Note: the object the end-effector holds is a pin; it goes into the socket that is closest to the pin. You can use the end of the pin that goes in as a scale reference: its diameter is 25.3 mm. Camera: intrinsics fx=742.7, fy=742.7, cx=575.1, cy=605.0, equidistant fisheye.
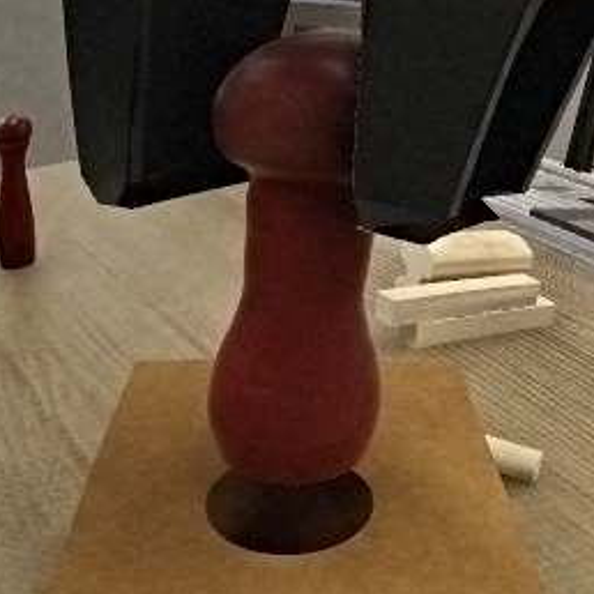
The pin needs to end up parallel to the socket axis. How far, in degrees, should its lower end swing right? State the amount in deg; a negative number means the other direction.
1.3
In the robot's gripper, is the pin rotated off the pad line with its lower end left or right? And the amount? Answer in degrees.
1.2° left
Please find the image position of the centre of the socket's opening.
(289, 499)
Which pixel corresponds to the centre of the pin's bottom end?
(292, 442)
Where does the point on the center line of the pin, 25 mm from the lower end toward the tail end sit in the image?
(304, 281)
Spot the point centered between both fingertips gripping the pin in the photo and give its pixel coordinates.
(304, 209)
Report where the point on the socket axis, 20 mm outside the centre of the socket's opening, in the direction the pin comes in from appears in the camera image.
(291, 381)
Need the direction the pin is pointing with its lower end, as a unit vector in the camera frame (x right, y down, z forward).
[-0.26, 0.72, 0.64]
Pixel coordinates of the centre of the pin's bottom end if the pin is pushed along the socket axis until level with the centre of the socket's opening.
(291, 492)
